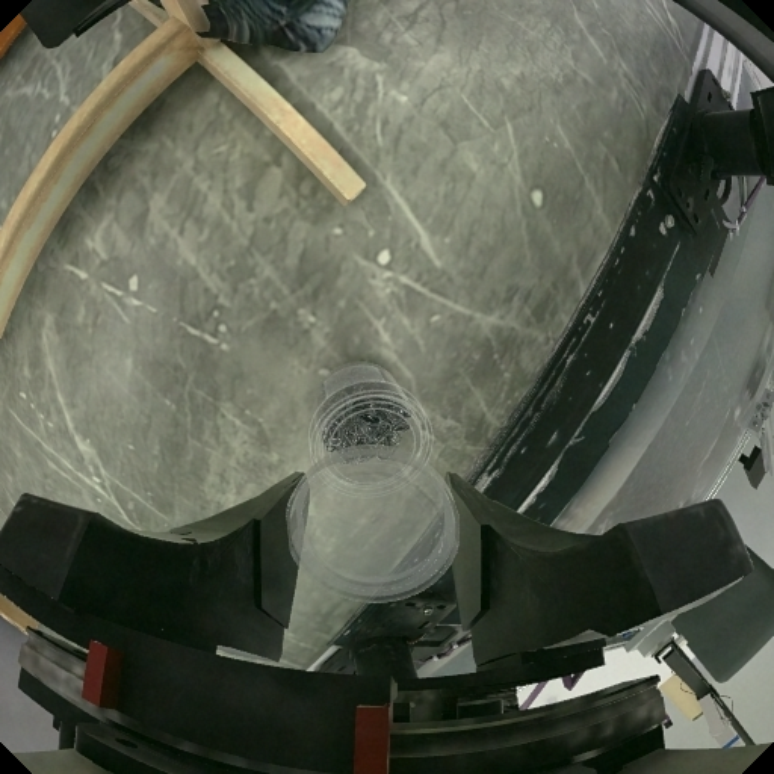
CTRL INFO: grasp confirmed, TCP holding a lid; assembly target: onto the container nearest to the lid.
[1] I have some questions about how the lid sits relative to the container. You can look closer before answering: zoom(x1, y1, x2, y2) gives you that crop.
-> zoom(190, 370, 510, 690)
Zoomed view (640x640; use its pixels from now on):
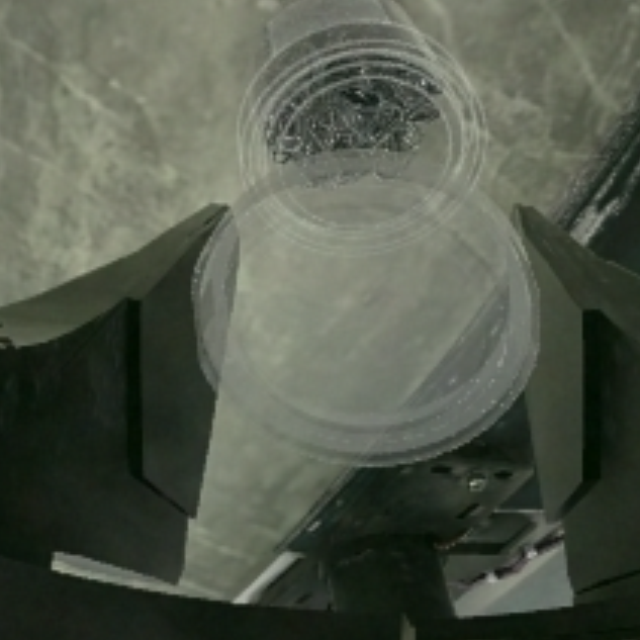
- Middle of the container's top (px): [366, 158]
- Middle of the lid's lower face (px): [366, 303]
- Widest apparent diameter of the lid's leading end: 327 px
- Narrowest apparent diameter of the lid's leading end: 279 px
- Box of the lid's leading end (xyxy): [204, 148, 531, 427]
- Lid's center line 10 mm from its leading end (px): [363, 332]
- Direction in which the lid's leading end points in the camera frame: [0.02, -0.15, 0.99]
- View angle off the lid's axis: 30°
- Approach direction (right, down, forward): [-0.21, -0.36, 0.91]
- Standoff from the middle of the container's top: 47.4 mm
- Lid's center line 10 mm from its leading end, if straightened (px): [377, 342]
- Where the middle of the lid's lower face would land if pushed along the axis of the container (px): [329, 165]
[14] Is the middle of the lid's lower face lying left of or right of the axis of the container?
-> Left
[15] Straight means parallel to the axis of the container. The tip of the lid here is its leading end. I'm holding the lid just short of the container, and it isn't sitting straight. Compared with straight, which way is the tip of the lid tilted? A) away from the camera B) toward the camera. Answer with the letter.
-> A
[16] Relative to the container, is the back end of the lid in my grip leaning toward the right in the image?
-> No
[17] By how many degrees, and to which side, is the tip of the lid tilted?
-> 10° to the right
